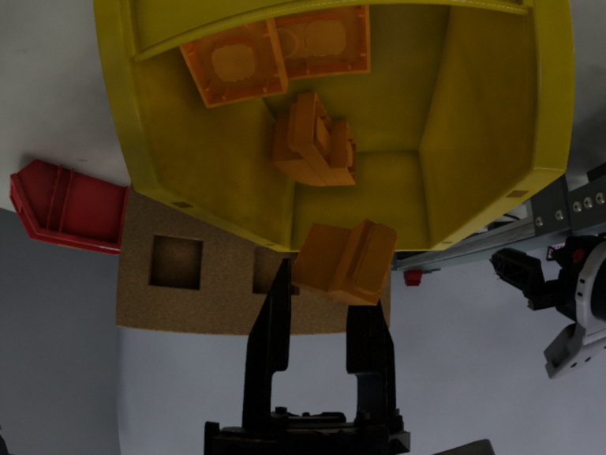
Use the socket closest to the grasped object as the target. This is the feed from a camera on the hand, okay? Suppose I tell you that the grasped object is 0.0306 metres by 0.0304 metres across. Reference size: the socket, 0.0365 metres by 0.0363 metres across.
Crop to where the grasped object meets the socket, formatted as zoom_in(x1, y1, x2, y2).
zoom_in(150, 175, 430, 455)
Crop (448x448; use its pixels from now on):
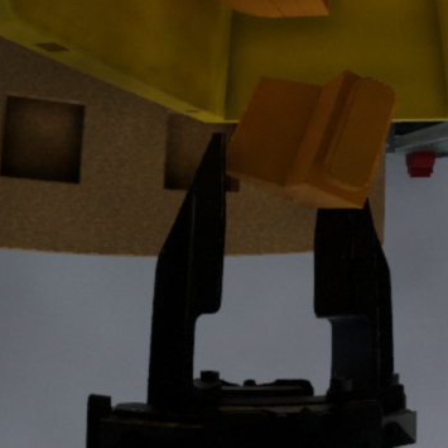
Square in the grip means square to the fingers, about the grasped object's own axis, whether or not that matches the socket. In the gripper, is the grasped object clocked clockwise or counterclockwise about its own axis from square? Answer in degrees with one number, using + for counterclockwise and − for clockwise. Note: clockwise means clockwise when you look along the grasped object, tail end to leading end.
-18.3
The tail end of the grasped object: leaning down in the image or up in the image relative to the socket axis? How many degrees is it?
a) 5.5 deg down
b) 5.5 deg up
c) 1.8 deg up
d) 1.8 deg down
b
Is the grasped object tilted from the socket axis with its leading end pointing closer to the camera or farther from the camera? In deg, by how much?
farther, 12.9 deg
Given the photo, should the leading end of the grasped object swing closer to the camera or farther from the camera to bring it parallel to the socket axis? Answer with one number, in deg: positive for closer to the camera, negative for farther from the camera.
12.9
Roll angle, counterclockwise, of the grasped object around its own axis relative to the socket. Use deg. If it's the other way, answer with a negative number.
-22.1
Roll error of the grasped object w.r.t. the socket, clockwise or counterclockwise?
clockwise
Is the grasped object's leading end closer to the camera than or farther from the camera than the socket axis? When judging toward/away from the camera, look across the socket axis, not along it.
farther
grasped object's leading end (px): (279, 146)
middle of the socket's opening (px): (203, 152)
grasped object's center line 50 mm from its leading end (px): (334, 117)
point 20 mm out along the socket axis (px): (218, 150)
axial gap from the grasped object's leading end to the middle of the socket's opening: 69.8 mm
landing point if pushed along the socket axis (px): (209, 154)
